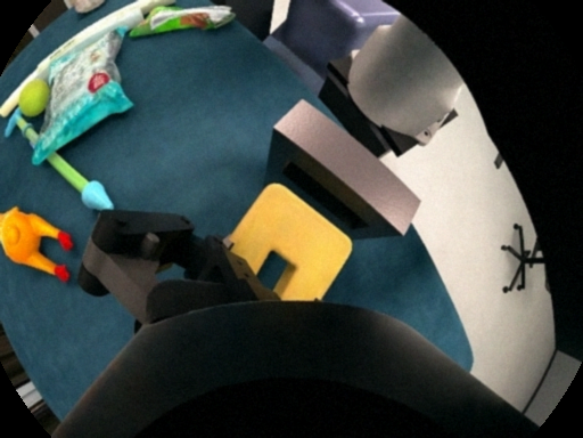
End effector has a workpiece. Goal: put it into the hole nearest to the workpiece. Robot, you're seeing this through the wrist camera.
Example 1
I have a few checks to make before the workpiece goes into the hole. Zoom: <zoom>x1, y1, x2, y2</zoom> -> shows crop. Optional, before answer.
<zoom>180, 120, 400, 340</zoom>
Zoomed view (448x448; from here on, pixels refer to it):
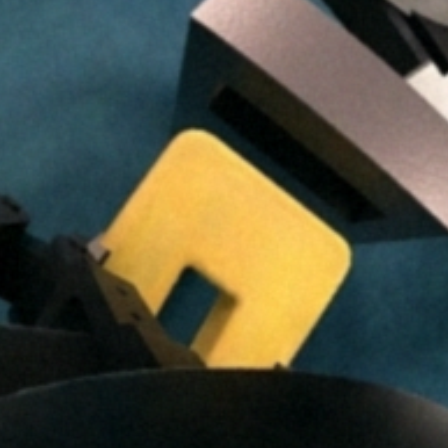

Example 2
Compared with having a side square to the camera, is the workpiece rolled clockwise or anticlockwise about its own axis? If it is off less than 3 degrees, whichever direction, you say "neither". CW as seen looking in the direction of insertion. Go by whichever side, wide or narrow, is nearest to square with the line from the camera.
clockwise

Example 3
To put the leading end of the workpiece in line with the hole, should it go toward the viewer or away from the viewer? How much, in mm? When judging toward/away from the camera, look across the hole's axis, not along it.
Can't tell exactly from this view: somewhere between 8.0 mm toward and 2.0 mm away. I'd look again from closer, or from another side.

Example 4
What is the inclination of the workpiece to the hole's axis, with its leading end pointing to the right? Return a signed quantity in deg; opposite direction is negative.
-1

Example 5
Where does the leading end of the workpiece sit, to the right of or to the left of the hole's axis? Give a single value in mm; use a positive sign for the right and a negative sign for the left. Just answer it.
-0.3

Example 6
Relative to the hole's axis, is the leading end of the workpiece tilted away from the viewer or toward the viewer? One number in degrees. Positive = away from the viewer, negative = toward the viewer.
-2

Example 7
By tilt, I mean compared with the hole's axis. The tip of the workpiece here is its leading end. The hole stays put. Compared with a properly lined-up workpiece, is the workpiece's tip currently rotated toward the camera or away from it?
The tip is rotated 2° toward the camera.

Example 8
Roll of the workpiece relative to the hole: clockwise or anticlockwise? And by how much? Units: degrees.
clockwise, 4 degrees

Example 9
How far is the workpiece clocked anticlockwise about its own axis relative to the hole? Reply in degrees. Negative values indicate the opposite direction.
-4
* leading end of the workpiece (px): (268,190)
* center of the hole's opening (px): (292,158)
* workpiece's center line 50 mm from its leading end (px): (182,309)
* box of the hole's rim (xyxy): [206, 77, 388, 224]
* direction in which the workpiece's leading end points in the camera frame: [0.58, -0.80, 0.16]
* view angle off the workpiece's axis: 76 degrees
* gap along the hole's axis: 14.9 mm
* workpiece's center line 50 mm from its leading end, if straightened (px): (179,307)
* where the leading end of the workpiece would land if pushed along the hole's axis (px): (292,158)
